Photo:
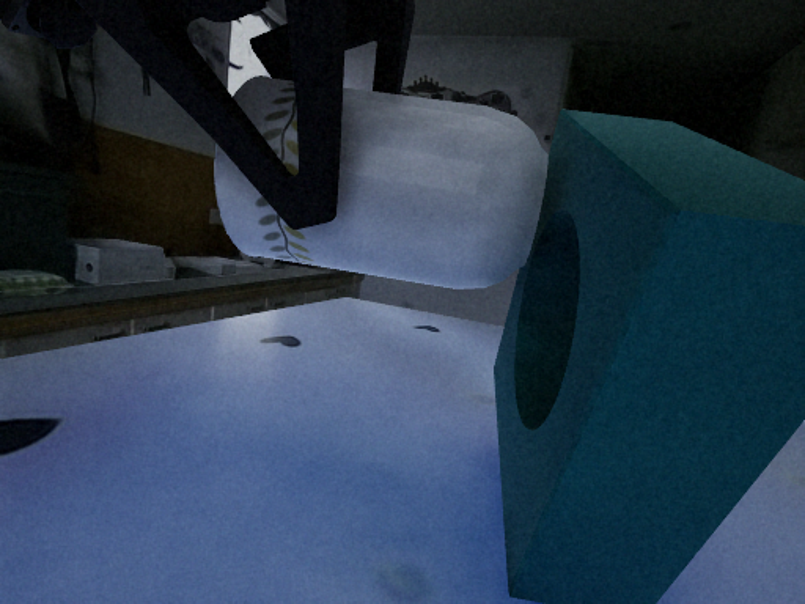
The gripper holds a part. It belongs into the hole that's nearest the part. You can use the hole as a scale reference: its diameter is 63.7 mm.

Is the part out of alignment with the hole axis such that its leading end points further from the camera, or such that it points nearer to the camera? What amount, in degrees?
5 deg nearer
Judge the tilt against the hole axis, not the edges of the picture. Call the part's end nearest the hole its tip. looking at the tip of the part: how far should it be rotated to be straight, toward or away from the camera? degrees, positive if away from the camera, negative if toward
+5°
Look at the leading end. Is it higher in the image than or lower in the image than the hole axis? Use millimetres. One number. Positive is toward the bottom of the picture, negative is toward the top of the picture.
-33.0
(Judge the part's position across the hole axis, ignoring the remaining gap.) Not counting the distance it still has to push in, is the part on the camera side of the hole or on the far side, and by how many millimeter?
On the far side, 24.1 mm.
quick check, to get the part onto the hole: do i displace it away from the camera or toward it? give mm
toward the camera, 24.1 mm
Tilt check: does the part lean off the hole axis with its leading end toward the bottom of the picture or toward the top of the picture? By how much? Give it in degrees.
1 deg down
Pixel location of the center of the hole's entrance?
[540, 318]
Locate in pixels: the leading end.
[533, 211]
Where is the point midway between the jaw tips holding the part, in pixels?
[347, 208]
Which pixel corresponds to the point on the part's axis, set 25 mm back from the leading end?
[460, 200]
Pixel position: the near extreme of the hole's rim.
[572, 341]
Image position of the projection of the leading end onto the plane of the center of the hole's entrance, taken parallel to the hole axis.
[541, 212]
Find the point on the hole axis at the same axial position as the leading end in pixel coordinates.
[531, 317]
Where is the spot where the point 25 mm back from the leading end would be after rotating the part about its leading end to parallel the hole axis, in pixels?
[460, 201]
